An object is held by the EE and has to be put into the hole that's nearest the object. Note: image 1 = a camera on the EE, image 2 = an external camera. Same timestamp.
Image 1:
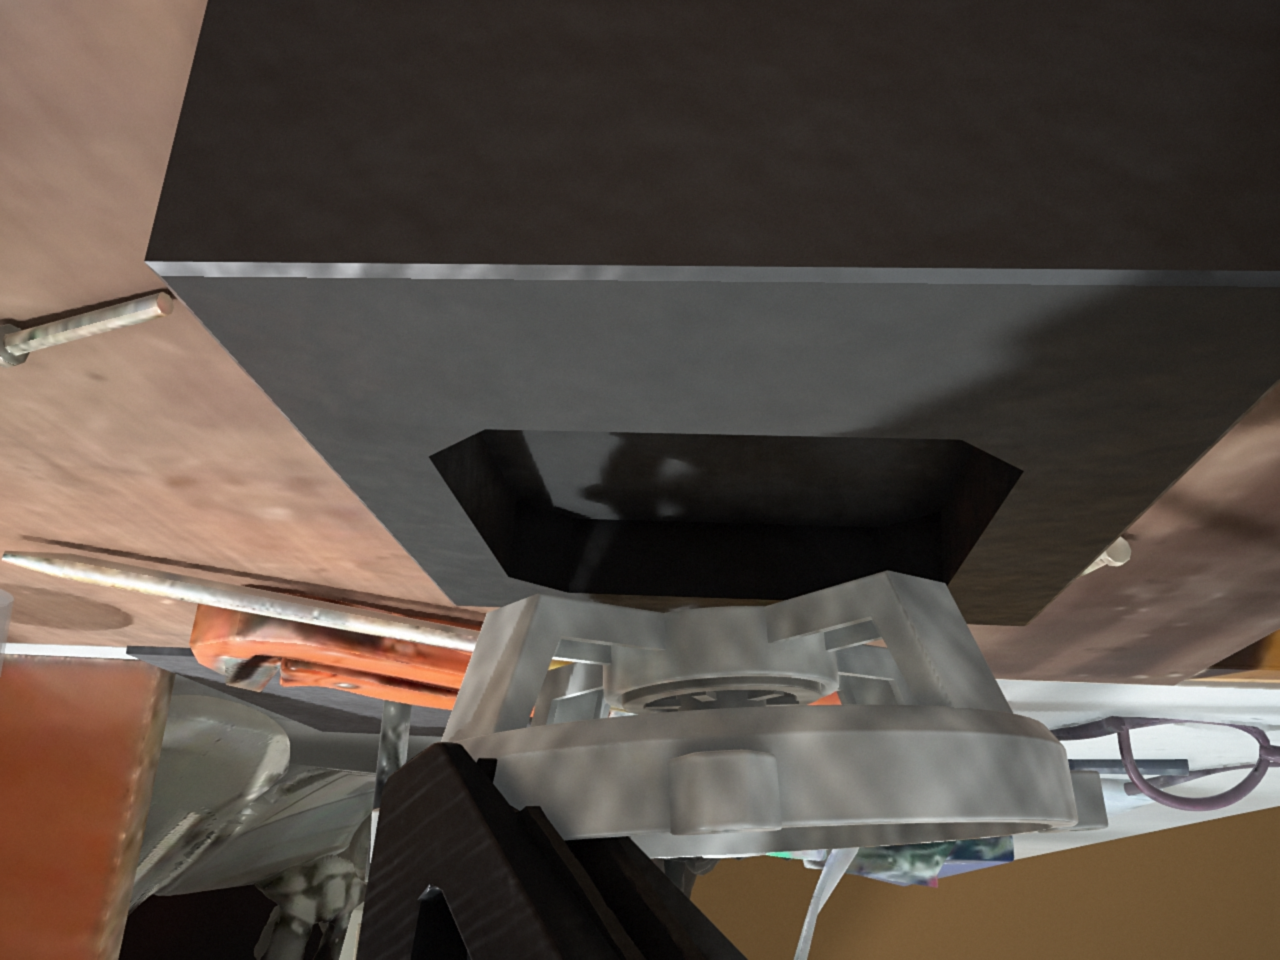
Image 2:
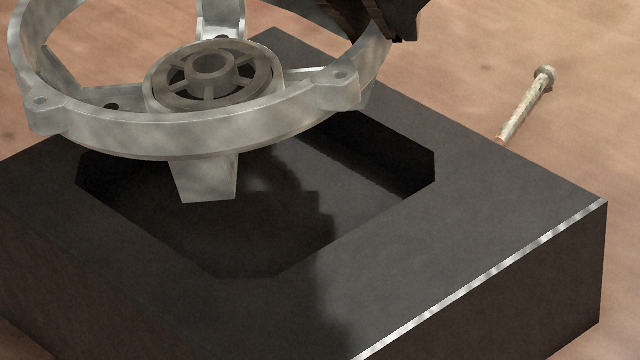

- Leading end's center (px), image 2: (217, 107)
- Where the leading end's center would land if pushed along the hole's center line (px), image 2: (219, 145)
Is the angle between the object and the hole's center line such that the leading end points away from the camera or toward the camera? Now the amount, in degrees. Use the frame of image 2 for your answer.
Away, 2.8 degrees
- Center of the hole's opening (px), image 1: (720, 533)
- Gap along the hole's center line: 10.8 mm
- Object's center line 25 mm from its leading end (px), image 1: (729, 814)
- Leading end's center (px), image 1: (716, 633)
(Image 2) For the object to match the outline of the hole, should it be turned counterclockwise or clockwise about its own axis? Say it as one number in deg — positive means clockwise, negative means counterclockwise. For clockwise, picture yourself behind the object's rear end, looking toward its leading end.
0.8
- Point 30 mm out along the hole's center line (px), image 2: (248, 58)
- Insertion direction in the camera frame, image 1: [0.06, -0.93, 0.35]
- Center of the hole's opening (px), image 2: (255, 167)
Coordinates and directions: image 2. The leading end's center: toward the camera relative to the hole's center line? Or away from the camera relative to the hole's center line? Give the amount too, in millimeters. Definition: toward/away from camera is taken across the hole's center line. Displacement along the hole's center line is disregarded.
Away, 10.4 mm
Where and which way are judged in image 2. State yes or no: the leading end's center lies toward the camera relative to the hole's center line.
No
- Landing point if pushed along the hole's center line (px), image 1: (719, 561)
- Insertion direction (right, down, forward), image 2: [0.03, 0.82, 0.57]
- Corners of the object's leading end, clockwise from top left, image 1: (468, 596), (961, 564), (897, 659), (548, 680)
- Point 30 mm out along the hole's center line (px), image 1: (713, 758)
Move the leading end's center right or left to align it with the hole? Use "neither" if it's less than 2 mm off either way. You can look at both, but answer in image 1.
neither
